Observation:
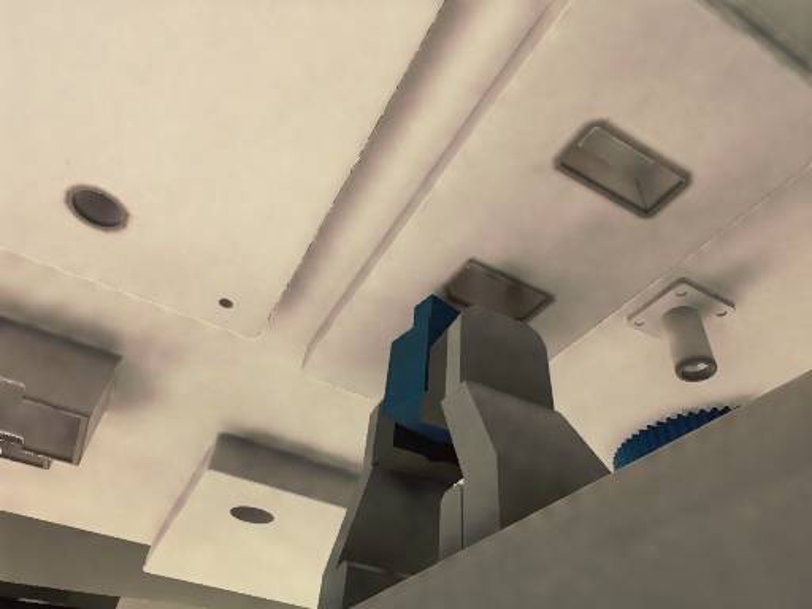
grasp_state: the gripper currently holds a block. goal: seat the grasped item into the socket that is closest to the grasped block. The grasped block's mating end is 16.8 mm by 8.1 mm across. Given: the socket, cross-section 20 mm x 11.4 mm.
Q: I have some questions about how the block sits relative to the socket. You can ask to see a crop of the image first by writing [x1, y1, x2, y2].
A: [280, 140, 620, 480]
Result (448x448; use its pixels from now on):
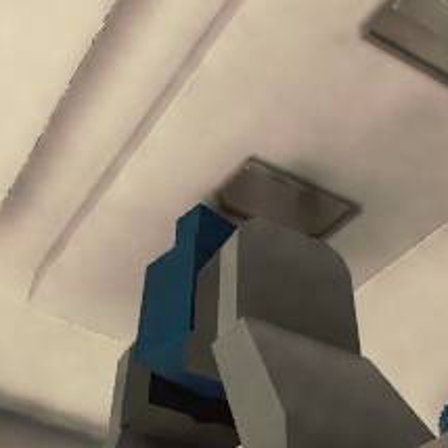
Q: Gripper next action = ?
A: Roll the block 11° anticlockwise, as seen from its back end. Move the block 10.0 mm to the right and 3.8 mm nearer to the camera. Then slide it straight in.
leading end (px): (222, 237)
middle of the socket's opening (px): (283, 206)
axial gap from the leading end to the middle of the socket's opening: 3.6 mm
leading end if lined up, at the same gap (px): (283, 222)
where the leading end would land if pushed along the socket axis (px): (222, 221)
